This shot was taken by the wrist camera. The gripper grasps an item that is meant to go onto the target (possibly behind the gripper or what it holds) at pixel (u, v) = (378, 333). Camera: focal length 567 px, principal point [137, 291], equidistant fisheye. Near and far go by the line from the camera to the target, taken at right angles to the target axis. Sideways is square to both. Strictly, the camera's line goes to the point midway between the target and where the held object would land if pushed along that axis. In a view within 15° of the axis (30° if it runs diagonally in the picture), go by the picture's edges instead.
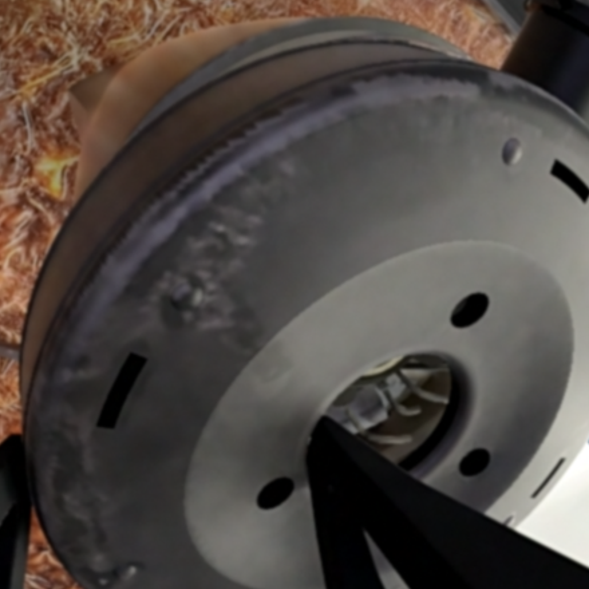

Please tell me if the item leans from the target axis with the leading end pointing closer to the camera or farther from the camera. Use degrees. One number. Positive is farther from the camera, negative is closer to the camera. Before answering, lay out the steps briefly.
If it were straight, the item would be seen about 46° from end-on
It's seen about 45° from end-on
Its back end leans 46 - 45 = 1° closer to the camera, so its leading end points farther from the camera
So: 1

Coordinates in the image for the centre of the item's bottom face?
[347, 374]

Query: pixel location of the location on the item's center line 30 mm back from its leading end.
[406, 455]

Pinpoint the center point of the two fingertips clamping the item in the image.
[168, 450]

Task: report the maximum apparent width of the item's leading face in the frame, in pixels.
604 px

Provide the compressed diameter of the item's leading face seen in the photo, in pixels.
473 px

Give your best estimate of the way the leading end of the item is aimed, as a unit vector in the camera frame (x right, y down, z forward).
[-0.13, -0.44, 0.89]

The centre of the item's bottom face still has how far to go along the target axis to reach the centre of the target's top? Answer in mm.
7.1 mm

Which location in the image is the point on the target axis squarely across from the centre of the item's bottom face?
[392, 348]

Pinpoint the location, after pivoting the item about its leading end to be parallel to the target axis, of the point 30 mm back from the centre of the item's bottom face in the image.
[407, 457]

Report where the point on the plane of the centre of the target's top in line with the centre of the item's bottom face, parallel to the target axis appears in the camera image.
[335, 358]
